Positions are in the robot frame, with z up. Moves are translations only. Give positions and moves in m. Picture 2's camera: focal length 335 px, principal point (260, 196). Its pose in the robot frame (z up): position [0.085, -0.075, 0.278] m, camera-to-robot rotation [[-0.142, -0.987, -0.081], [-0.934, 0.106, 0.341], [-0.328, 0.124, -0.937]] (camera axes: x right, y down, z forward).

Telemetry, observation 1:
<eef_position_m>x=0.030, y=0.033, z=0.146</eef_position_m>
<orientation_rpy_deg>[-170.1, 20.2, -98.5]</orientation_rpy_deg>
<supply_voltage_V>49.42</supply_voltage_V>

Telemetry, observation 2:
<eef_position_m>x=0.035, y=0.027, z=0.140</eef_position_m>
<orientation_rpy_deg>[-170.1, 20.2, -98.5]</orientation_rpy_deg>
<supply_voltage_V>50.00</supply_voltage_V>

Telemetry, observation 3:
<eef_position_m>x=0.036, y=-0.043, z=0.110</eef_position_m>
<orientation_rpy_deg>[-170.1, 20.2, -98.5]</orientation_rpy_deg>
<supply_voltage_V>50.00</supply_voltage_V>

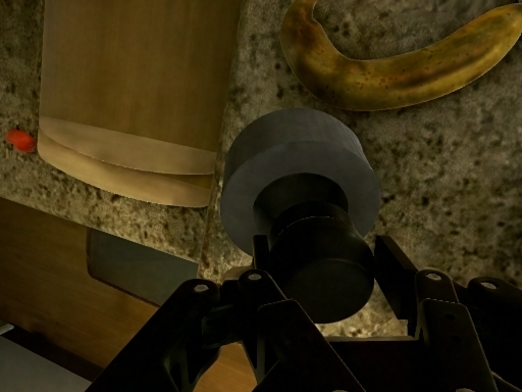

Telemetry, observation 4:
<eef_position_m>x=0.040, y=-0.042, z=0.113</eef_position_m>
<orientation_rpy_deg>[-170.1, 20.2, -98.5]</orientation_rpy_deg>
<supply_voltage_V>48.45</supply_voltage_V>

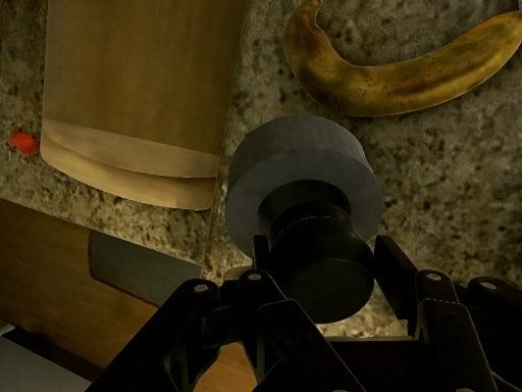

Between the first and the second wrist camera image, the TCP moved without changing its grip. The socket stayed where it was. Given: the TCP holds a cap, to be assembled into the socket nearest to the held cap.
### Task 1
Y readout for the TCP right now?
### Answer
-0.042
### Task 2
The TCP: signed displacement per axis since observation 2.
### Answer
x=0.005, y=-0.069, z=-0.027
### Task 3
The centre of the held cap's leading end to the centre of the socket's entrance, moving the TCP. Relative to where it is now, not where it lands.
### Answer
x=0.008, y=0.006, z=-0.013
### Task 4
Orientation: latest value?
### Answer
[-170.1, 20.2, -98.5]
